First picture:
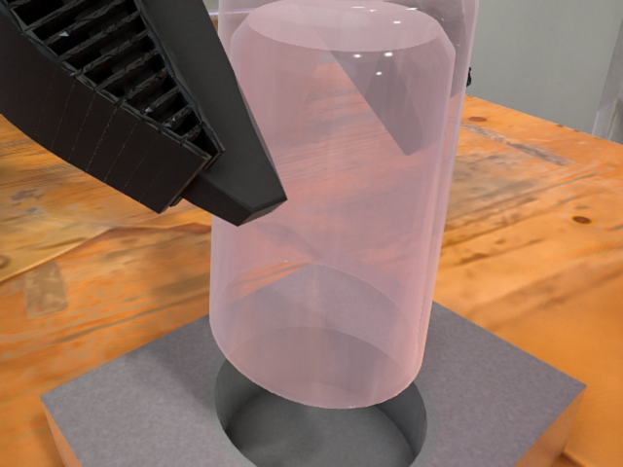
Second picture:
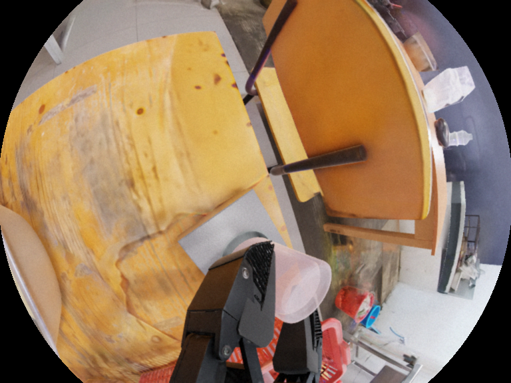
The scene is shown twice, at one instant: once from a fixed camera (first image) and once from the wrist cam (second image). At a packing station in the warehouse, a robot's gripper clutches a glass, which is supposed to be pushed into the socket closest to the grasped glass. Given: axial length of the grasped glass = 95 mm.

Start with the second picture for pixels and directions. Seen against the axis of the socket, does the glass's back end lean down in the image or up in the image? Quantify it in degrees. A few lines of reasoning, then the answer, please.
Leading end at [252, 262]
50 mm back along its center line: [277, 277]
If it were straight, that would be at [274, 280]
The difference has a component of 2.3 px up in the image
At about 0.96 px/mm, that's 2.3 / 0.96 = 2.4 mm
Its back end leans asin(2.4 / 50) = 3° that way, so its leading end points down in the image
So: up, 3°

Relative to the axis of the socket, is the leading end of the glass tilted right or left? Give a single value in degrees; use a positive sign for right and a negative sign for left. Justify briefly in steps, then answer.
Leading end at [252, 262]
50 mm back along its center line: [277, 277]
If it were straight, that would be at [274, 280]
The difference has a component of 3.2 px right
At about 0.98 px/mm, that's 3.2 / 0.98 = 3.3 mm
Its back end leans asin(3.3 / 50) = 4° that way, so its leading end points left
So: -4
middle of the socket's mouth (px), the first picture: [317, 395]
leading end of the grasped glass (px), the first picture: [314, 324]
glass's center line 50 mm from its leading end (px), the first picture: [327, 169]
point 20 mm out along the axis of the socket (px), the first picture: [318, 344]
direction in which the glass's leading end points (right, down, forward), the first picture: [-0.06, 0.84, 0.54]
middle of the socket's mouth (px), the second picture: [247, 255]
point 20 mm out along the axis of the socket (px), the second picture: [253, 260]
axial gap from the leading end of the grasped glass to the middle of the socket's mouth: 24.1 mm
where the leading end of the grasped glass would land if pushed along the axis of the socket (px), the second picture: [244, 256]
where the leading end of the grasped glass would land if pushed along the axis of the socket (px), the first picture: [314, 385]
